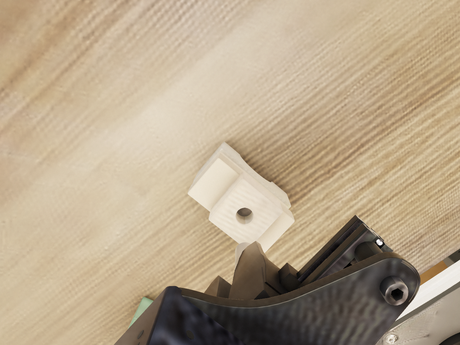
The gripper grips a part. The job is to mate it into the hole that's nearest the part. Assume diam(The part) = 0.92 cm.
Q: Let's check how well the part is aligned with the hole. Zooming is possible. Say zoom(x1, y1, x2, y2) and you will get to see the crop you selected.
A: zoom(190, 180, 290, 280)
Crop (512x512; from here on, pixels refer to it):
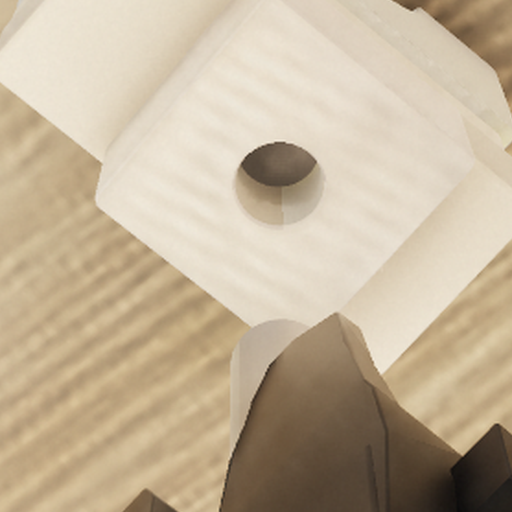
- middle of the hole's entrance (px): (279, 186)
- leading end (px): (281, 364)
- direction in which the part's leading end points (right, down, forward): [0.02, -0.24, 0.97]
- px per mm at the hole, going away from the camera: 8.8
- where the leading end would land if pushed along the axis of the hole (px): (278, 227)
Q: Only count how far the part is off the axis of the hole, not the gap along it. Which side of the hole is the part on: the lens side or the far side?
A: the far side
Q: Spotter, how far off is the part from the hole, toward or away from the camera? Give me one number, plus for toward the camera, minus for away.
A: -4.6 mm
